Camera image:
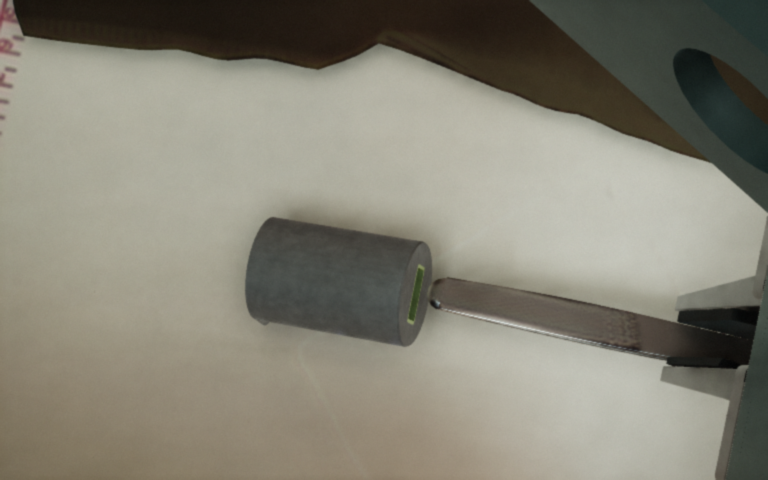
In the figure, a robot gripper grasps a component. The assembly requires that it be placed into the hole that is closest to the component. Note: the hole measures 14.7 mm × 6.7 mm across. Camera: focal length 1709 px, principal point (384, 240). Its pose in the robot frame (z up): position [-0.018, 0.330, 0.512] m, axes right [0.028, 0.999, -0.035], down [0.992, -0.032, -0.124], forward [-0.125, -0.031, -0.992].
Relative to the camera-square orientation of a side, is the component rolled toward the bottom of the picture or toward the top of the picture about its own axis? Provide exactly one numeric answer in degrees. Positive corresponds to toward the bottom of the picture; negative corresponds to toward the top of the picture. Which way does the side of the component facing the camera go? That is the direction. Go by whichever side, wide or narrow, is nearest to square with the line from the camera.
-13
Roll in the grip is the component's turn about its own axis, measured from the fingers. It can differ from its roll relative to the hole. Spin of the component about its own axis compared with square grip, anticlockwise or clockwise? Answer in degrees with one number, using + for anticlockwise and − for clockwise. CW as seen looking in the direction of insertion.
-9
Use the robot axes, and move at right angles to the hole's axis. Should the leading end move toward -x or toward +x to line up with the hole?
+x
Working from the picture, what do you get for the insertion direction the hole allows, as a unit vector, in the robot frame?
[-0.22, -0.95, -0.24]
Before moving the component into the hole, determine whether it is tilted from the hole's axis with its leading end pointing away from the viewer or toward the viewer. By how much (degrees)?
0°
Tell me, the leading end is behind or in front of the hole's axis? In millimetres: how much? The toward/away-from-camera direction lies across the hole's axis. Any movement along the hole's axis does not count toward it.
2.0 mm behind
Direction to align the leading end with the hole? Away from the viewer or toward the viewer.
toward
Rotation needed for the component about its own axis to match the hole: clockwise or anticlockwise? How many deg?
8° anticlockwise
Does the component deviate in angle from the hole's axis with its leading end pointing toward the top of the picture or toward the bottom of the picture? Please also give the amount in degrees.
1° up
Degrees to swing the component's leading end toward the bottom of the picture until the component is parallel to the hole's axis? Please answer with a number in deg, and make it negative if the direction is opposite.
1
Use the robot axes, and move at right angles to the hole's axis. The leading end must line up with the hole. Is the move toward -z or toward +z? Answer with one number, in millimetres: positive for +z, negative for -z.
1.8
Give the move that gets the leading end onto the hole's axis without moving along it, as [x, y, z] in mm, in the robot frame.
[1.6, -0.8, 1.8]
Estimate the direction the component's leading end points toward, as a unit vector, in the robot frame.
[-0.23, -0.94, -0.24]
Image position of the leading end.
(427, 290)
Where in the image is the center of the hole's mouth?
(416, 294)
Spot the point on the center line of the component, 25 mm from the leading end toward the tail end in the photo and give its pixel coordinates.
(513, 307)
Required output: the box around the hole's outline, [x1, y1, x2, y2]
[407, 267, 424, 321]
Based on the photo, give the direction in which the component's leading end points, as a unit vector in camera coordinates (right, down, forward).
[-0.94, -0.17, 0.30]
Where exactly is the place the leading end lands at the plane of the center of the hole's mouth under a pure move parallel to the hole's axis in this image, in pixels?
(418, 289)
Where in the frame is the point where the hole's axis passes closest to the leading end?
(424, 296)
